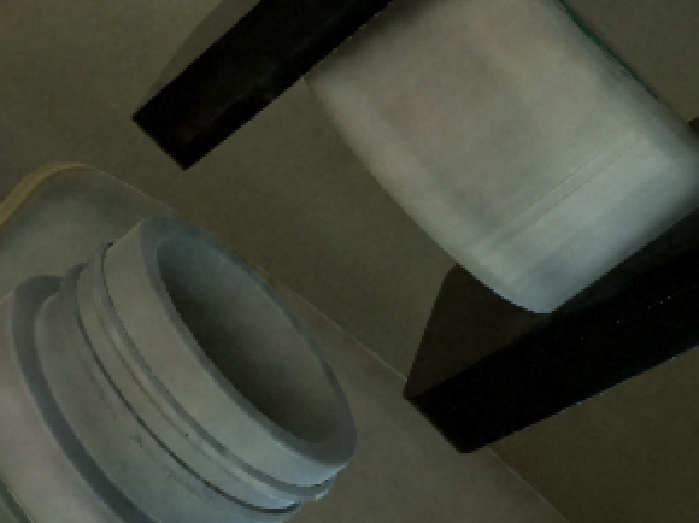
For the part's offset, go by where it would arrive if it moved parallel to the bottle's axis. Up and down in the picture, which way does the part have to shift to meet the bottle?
Down
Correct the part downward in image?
Yes
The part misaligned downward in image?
No
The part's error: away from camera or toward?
Away from the camera.
